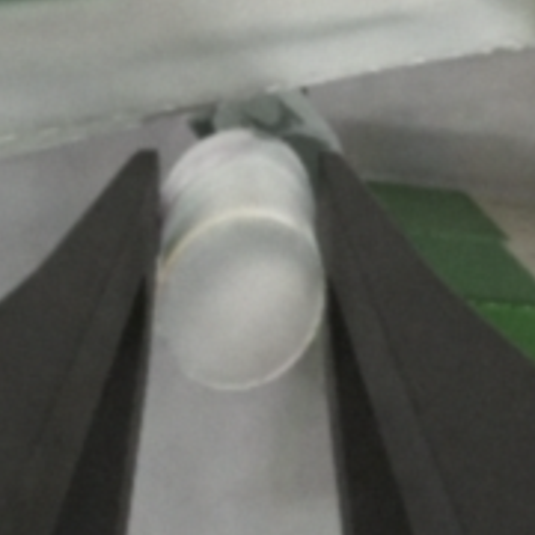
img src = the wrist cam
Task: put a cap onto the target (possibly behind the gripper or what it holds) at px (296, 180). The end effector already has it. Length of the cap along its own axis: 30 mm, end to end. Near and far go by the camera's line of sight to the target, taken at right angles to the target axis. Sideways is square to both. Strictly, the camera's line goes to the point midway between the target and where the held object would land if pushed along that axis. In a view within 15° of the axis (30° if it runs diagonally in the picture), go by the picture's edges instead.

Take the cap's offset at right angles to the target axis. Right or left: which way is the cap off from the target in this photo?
It's off to the left.
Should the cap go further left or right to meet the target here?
right
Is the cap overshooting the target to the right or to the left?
left
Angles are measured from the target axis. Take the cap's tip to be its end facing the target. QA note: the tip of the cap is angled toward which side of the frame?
Right
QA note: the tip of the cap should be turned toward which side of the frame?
Left
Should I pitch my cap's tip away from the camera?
No.
